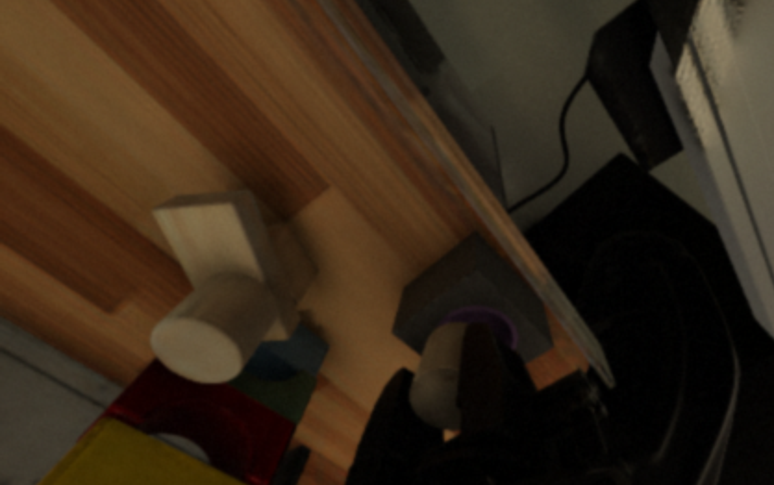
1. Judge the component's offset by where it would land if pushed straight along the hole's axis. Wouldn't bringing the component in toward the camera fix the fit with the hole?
No

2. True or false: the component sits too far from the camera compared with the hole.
False

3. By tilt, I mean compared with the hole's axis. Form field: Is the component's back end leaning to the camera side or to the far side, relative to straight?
The back end leans 6° to the camera side.

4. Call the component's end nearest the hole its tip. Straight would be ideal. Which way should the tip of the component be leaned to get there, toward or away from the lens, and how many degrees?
Toward the lens, 6°

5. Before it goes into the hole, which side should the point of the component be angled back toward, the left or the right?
It should be angled back toward the left.

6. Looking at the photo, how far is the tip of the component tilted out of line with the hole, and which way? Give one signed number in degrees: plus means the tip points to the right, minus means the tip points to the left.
6°

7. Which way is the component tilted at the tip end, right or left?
Right

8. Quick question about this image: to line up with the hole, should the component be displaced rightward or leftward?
It should be displaced rightward.

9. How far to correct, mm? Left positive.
-6.8 mm
